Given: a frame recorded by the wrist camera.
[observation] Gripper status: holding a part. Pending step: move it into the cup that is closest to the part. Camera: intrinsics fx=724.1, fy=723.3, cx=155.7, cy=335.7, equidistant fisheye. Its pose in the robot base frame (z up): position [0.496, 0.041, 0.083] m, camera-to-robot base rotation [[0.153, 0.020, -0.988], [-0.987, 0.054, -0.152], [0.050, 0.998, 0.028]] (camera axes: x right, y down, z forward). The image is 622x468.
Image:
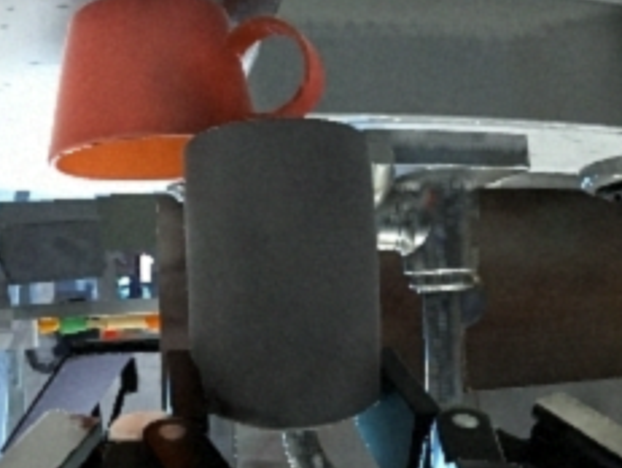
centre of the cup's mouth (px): [155, 162]
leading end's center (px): [276, 145]
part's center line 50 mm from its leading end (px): [287, 364]
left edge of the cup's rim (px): [57, 170]
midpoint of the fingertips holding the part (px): [278, 377]
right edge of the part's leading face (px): [367, 144]
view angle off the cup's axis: 78°
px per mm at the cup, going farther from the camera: 0.8
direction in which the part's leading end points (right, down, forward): [-0.03, -1.00, 0.03]
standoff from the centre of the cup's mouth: 3 mm
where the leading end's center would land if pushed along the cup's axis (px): [274, 131]
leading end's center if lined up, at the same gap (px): [156, 174]
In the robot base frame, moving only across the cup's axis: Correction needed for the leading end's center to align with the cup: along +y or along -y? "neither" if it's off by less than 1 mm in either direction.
+y
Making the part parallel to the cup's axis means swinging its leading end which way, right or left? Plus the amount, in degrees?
left, 1°
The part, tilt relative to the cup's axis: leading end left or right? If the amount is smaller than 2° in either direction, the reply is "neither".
neither
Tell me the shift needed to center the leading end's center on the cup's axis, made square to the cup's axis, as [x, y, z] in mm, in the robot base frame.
[-33.5, 22.5, 0.0]
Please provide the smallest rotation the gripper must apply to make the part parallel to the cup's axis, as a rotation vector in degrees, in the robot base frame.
[2, -3, 0]
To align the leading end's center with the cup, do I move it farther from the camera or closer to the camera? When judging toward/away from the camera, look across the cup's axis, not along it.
farther
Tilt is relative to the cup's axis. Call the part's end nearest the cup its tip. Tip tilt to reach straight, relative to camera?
3° toward the camera.
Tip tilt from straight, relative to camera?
3° away from the camera.
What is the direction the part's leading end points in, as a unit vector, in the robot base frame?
[-0.05, -0.03, -1.00]
